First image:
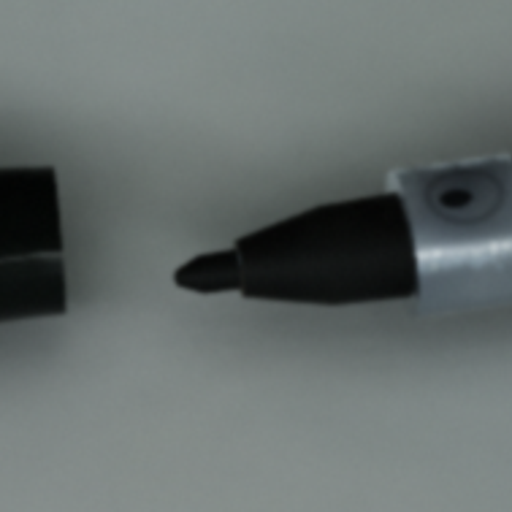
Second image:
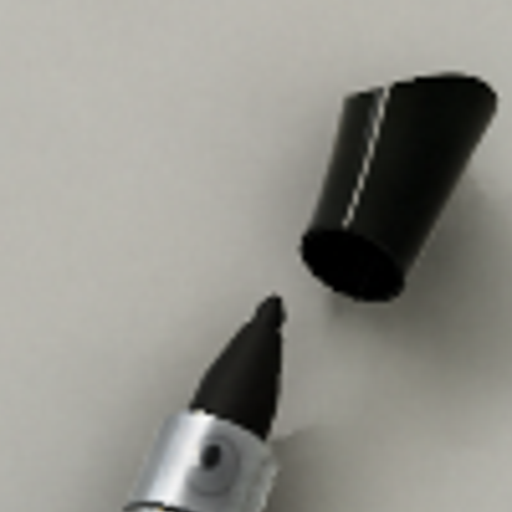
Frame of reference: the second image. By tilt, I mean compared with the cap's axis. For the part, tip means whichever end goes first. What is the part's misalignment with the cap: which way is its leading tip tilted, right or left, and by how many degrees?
Left, 5 degrees

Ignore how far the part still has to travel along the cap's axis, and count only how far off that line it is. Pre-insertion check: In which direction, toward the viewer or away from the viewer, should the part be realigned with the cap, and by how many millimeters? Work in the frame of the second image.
Away from the viewer, 1.7 mm

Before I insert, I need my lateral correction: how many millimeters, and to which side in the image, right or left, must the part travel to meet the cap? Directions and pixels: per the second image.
7.0 mm, right

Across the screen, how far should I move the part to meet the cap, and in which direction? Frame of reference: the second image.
7.0 mm to the right

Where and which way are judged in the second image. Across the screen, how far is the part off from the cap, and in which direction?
7.0 mm to the left
